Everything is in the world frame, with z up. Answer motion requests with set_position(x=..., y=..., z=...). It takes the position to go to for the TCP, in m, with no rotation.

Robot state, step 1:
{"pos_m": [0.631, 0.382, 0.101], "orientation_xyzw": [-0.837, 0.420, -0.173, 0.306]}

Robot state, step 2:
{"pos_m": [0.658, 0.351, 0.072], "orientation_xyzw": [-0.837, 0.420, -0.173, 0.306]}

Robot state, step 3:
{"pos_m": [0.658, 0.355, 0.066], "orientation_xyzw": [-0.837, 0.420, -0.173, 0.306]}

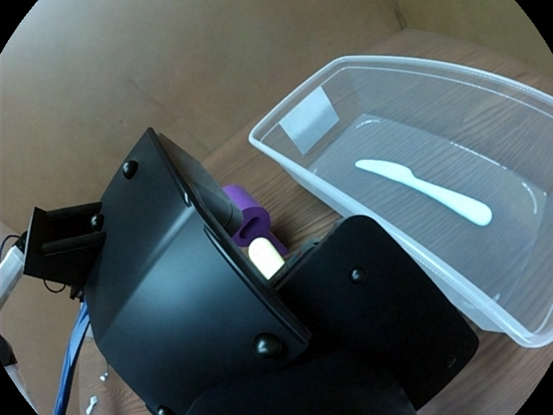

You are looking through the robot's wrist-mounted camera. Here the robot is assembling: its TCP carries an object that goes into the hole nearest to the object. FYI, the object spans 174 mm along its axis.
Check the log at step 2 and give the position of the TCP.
[0.658, 0.351, 0.072]
